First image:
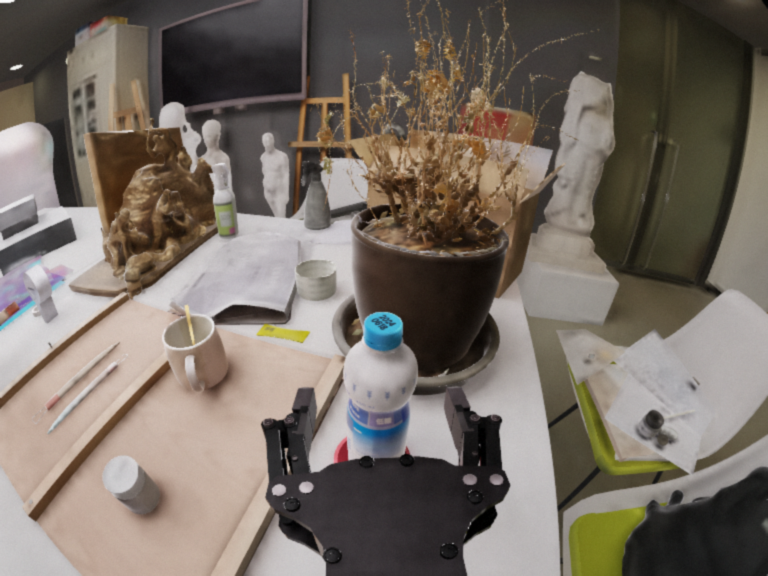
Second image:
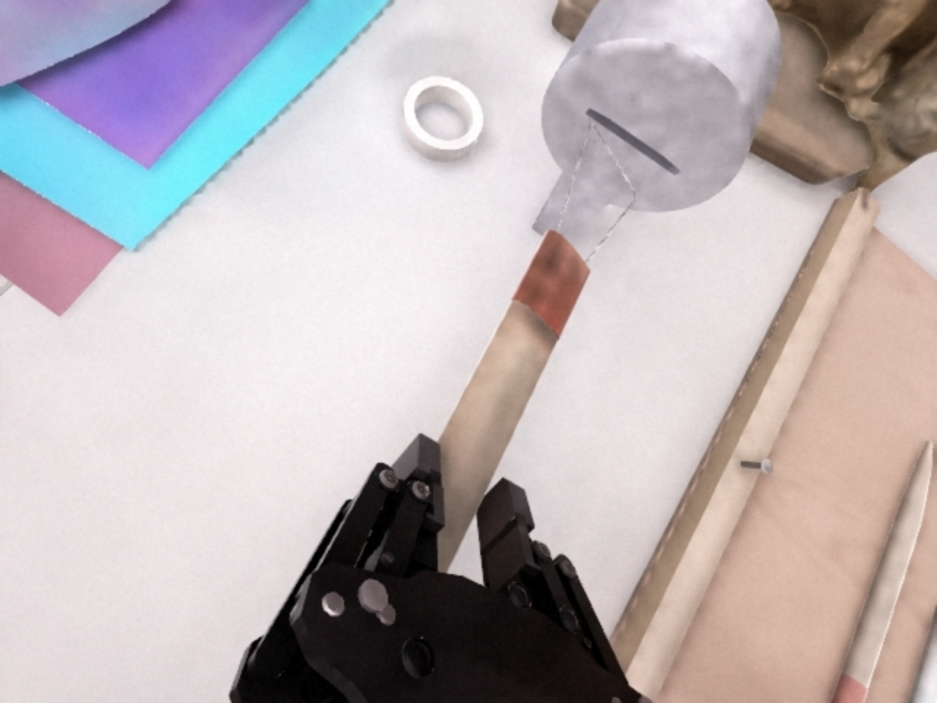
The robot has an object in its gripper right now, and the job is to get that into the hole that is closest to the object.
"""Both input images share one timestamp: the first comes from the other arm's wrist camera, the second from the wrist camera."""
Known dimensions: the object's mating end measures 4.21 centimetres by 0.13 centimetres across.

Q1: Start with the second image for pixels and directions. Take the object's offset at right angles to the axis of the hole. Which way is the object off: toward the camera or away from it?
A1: Away from the camera, 9 mm.
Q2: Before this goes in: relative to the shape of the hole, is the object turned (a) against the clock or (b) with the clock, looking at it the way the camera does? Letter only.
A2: b
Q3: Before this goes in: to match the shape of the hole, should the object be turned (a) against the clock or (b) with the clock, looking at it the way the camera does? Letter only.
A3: a
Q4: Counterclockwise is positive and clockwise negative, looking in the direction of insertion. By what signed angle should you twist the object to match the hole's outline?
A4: +29°
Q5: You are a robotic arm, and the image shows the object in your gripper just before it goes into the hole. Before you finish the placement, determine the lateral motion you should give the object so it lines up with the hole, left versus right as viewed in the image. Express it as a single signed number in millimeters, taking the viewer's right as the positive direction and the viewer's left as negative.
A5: +3 mm
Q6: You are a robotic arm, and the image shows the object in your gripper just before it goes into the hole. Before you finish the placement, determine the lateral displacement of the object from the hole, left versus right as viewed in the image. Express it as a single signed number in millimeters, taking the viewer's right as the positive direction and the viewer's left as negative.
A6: -3 mm
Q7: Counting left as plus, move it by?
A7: -3 mm
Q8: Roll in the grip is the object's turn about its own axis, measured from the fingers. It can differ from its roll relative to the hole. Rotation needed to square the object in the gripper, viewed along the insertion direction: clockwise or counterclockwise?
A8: Counterclockwise
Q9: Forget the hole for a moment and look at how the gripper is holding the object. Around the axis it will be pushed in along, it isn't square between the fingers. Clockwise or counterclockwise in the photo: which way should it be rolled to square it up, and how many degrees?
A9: counterclockwise, 18 degrees
